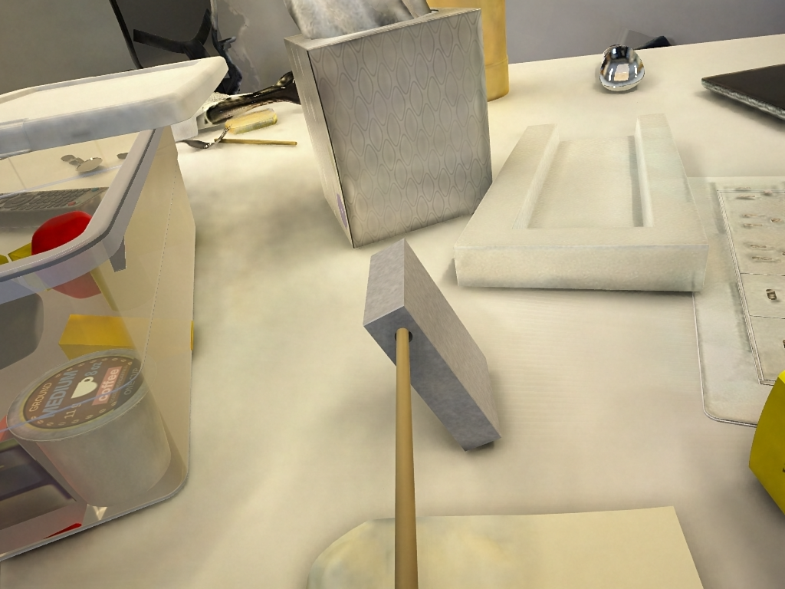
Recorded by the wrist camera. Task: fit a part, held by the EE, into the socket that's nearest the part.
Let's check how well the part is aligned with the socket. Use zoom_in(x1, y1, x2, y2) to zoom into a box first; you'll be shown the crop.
zoom_in(350, 280, 450, 380)
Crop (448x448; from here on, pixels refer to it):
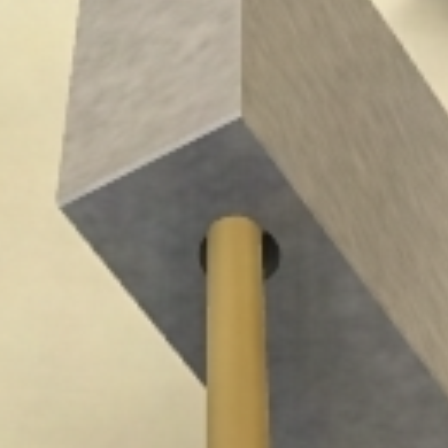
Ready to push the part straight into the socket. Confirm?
Not yet. Swing the part's rear end 10 degrees towards the camera, pivoting on its leading end. Shift the part 0.4 cm away from the camera. Then guide it straight in.
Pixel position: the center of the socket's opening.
(239, 255)
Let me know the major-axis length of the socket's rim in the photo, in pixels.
82 px
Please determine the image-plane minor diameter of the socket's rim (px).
65 px
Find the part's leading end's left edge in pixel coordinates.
(207, 232)
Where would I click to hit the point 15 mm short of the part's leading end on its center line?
(237, 399)
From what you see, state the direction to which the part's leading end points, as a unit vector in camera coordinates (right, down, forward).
[0.00, -0.68, 0.73]
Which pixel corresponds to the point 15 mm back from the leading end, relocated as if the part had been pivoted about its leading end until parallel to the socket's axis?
(233, 373)
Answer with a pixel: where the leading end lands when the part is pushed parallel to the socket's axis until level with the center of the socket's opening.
(234, 206)
